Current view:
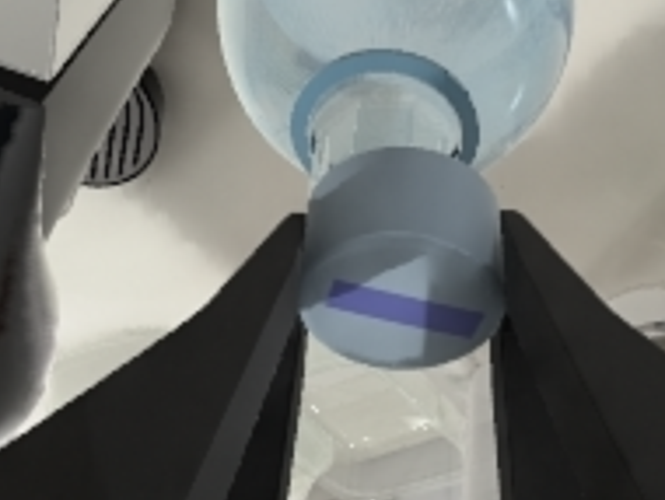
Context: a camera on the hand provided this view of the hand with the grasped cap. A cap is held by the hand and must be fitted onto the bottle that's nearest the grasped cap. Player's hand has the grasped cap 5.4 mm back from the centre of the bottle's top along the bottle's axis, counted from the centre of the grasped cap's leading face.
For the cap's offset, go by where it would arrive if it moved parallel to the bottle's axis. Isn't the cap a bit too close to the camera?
Yes

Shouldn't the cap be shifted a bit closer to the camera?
No

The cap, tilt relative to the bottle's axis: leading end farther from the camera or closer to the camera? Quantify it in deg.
1° closer

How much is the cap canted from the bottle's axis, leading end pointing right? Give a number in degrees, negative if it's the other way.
-1

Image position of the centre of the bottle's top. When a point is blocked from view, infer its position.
[377, 206]

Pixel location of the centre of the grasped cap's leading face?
[403, 223]

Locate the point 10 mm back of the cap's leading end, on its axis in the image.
[402, 272]

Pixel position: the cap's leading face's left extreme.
[306, 216]

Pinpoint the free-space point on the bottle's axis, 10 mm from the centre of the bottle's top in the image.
[373, 251]

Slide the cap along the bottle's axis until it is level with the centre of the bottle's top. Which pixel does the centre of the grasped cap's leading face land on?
[404, 199]

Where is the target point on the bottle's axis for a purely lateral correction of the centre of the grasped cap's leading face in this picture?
[375, 230]
